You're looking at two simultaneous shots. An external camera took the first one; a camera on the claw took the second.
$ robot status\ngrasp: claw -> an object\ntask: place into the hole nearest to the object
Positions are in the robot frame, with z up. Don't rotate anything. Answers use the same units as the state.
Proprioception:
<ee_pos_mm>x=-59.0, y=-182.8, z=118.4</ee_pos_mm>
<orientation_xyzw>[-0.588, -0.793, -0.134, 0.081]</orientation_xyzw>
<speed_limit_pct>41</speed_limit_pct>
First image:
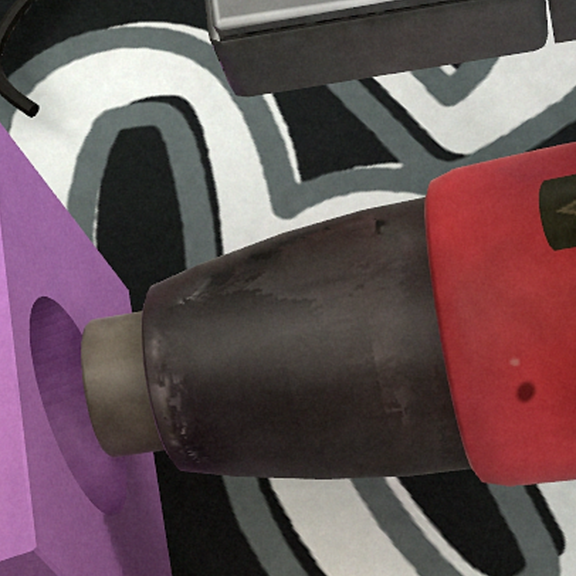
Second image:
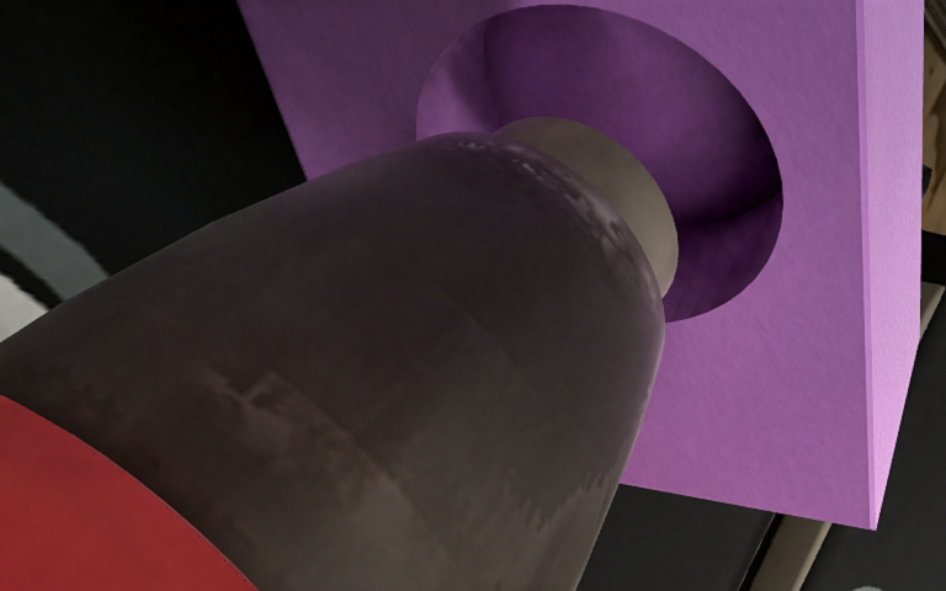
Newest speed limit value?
41%
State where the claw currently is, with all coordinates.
x=-59.0, y=-182.8, z=118.4
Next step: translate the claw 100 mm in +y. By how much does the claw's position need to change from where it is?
x=0.0, y=100.0, z=0.0
